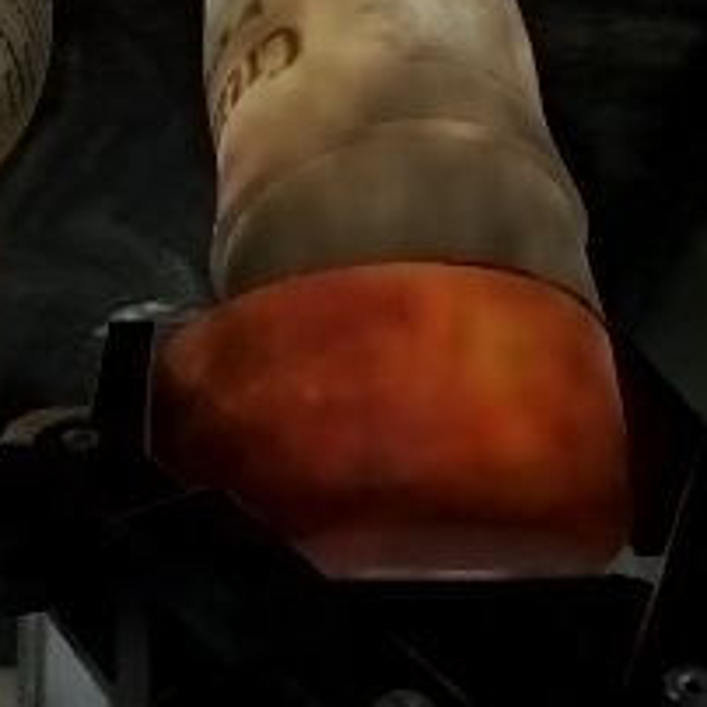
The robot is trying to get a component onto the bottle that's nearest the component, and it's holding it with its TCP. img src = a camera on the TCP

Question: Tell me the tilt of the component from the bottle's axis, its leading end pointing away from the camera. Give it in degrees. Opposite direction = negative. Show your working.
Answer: Leading end at x=380, y=389
20 mm back along its center line: x=388, y=506
If it were straight, that would be at x=391, y=499
The difference has a component of 7.4 px away from the camera
At about 2.93 px/mm, that's 7.4 / 2.93 = 2.5 mm
Its back end leans asin(2.5 / 20) = 7° that way, so its leading end points towards the camera
Answer: -7

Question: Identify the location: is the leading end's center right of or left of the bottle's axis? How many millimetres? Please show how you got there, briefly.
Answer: Leading end at x=380, y=389, bottle at x=420, y=389
Gap along the axis ≈ 7.5 mm
Pushed straight on, it lands at x=375, y=351
Its miss has a component of 39.2 px left
Scale that way ≈ 5.8 px/mm
Offset = 39.2 / 5.8 = 6.8 mm
Answer: 6.8 mm left

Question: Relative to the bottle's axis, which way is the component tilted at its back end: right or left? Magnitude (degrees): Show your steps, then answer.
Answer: Leading end at x=380, y=389
20 mm back along its center line: x=388, y=506
If it were straight, that would be at x=391, y=499
The difference has a component of 4.4 px left
At about 6.53 px/mm, that's 4.4 / 6.53 = 0.7 mm
Its back end leans asin(0.7 / 20) = 2° that way, so its leading end points right
Answer: 2 degrees left

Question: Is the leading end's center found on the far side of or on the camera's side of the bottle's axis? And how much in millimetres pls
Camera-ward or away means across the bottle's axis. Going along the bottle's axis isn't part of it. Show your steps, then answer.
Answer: Leading end at x=380, y=389, bottle at x=420, y=389
Gap along the axis ≈ 7.5 mm
Pushed straight on, it lands at x=375, y=351
Its miss has a component of 43.5 px towards the camera
Scale that way ≈ 3.27 px/mm
Offset = 43.5 / 3.27 = 13.3 mm
Answer: 13.3 mm to the camera's side
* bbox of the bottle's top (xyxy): [225, 262, 609, 482]
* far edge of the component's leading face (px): x=394, y=472
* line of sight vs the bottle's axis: 57 degrees
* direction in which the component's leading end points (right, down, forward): [0.02, -0.89, 0.45]
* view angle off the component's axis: 64 degrees
